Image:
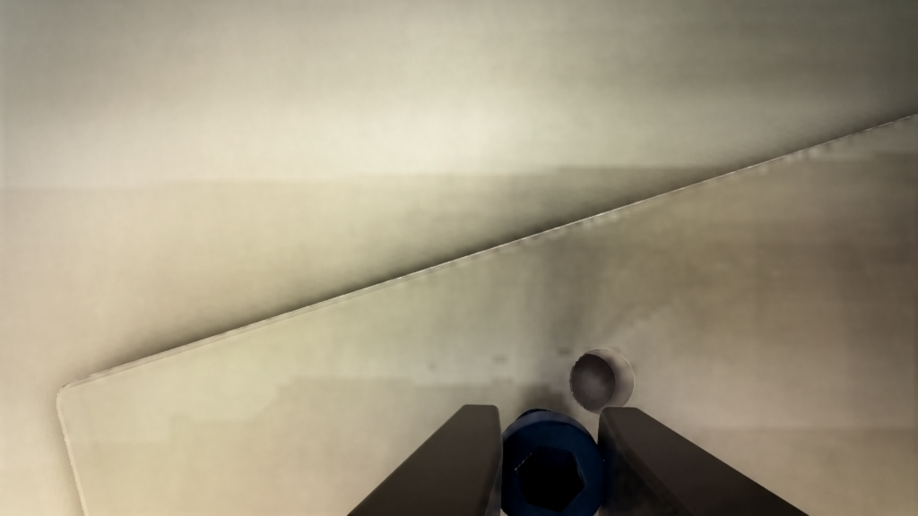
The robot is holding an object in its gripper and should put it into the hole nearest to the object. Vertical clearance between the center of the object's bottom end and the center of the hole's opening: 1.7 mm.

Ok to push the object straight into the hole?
Not yet. Tilt the object's rear end 3 degrees to the right and 6 degrees toward the top of the picture, pivoting on its leading end. Shift the object 9.3 mm to the right and 7.8 mm toward the top of the picture. Then slide it straight in.
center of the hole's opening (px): (601, 381)
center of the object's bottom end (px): (538, 437)
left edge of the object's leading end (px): (509, 437)
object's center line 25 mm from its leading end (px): (548, 472)
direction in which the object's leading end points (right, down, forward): [0.04, 0.03, 1.00]
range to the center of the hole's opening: 13.6 cm
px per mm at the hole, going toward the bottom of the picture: 7.1
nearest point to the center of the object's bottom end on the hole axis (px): (604, 380)
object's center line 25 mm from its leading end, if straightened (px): (561, 447)
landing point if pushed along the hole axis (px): (537, 436)
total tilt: 7 degrees
